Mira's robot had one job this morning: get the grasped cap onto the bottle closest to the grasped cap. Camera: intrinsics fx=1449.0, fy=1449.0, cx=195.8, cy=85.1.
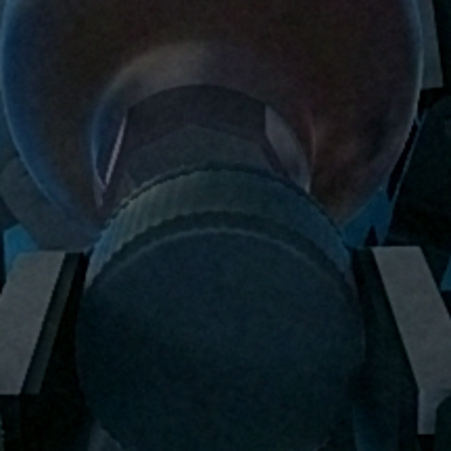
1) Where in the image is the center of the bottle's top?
(200, 206)

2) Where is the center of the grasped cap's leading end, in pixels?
(220, 287)

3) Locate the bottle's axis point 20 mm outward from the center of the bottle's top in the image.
(195, 285)

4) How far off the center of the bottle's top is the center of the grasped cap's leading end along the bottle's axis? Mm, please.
14.6 mm

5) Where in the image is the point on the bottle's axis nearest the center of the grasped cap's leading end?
(197, 262)

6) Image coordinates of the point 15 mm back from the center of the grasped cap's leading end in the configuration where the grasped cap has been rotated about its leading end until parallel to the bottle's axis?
(218, 358)

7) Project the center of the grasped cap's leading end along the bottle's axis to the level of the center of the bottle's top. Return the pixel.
(222, 229)

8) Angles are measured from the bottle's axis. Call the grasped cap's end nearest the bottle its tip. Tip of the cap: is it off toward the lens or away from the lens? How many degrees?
Away from the lens, 7.7°

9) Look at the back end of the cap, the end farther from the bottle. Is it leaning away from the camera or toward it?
Toward it

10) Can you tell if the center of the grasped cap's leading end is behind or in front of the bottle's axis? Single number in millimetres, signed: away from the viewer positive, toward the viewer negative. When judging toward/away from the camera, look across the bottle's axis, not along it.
3.0

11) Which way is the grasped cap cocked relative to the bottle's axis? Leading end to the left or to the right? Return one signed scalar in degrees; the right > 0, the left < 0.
0.0

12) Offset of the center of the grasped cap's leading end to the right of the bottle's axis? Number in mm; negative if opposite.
2.8

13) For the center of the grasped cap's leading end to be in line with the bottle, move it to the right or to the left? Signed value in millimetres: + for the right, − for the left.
-2.8
